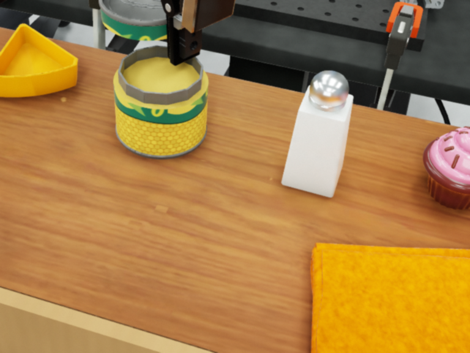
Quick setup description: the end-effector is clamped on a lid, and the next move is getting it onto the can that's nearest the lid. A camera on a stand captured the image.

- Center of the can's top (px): x=161, y=68
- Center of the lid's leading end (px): x=148, y=15
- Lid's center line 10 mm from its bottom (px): x=148, y=1
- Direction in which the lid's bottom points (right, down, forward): [-0.04, 0.72, 0.69]
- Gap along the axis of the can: 19 mm
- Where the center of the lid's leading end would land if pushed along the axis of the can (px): x=149, y=40
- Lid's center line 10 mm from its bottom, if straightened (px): x=148, y=1
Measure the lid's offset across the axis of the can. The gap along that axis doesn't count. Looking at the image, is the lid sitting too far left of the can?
Yes
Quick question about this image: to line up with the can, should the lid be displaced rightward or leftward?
It should be displaced rightward.
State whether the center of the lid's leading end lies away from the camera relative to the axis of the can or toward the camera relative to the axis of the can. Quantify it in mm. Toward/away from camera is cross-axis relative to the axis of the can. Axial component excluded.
Away, 34 mm
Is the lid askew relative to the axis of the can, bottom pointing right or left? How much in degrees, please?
Right, 1°
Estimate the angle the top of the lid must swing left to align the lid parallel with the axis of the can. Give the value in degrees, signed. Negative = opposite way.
-1
